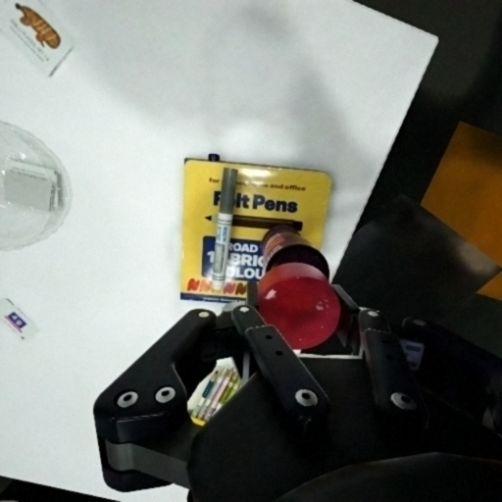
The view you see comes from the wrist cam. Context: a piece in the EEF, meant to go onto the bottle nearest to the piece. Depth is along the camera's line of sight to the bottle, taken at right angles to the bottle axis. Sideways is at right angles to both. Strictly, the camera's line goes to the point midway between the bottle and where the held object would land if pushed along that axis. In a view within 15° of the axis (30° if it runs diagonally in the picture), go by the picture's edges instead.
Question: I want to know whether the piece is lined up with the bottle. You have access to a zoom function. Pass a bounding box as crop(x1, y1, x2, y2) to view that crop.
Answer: crop(240, 210, 370, 340)
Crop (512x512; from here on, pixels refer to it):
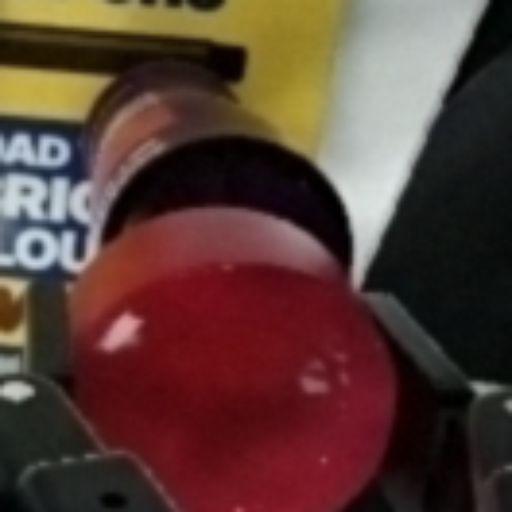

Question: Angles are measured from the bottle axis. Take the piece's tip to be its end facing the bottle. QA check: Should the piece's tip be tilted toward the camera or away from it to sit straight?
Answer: The tip should be tilted 4.0° away from the camera.
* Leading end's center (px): (207, 345)
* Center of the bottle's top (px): (237, 280)
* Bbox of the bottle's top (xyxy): [122, 172, 351, 384]
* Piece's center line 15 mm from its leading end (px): (222, 397)
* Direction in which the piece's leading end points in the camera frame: [0.01, -0.34, 0.94]
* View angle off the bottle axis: 24.7°
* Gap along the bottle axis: 21.6 mm
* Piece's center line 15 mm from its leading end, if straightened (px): (224, 389)
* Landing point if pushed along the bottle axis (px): (188, 293)
